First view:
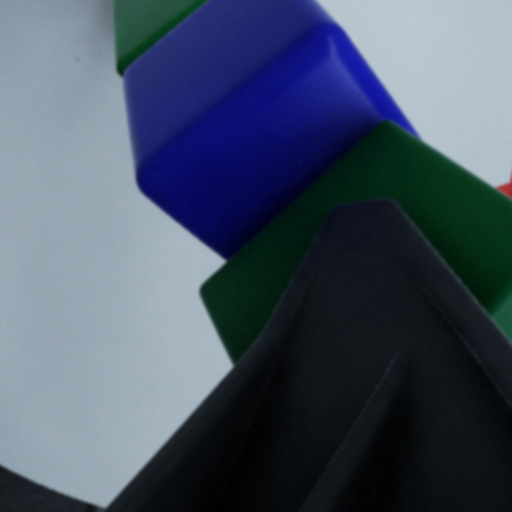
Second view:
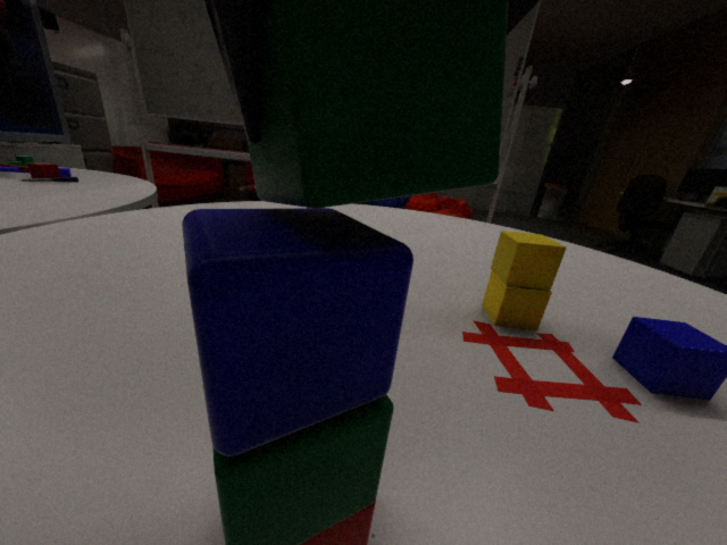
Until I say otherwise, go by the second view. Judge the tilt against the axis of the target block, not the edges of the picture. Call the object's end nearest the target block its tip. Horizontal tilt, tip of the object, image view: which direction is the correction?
Left

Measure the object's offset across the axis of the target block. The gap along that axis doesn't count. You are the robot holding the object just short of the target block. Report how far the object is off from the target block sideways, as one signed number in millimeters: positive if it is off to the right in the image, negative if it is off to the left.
+19 mm

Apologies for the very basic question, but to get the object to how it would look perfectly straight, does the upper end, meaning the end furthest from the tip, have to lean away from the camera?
No

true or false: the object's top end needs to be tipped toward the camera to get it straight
true

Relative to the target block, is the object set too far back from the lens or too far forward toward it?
Too far back from the lens, 5 mm.

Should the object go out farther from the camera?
No
